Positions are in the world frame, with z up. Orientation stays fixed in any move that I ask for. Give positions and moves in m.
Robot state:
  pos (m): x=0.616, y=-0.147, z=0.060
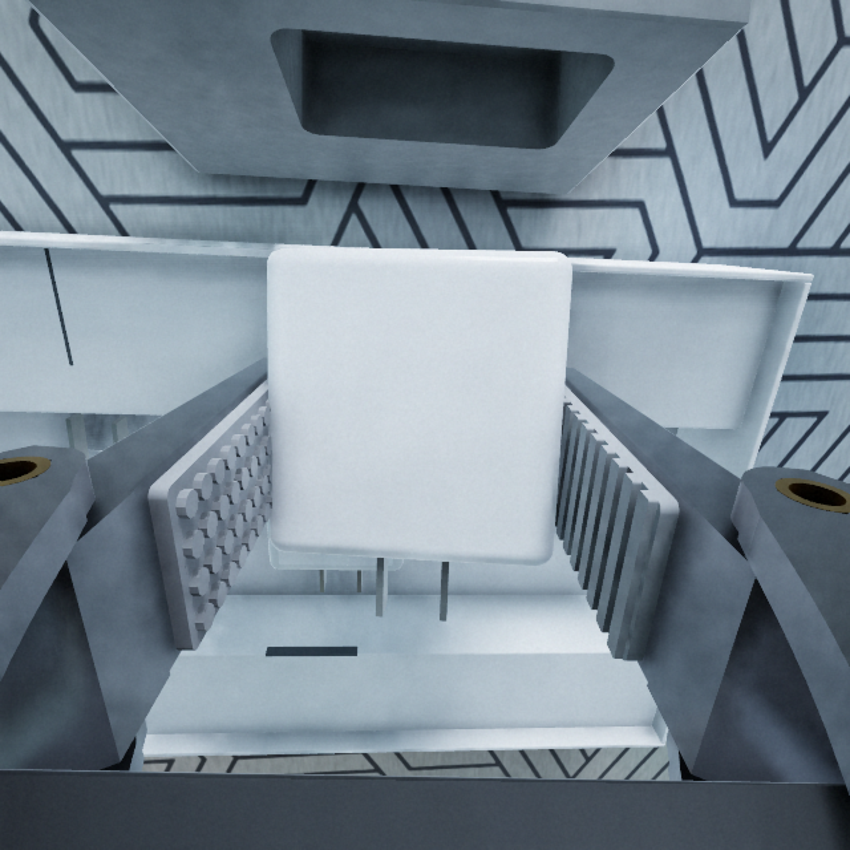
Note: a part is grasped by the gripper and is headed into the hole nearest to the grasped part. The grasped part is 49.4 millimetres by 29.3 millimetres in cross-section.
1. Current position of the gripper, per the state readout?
x=0.616, y=-0.147, z=0.060
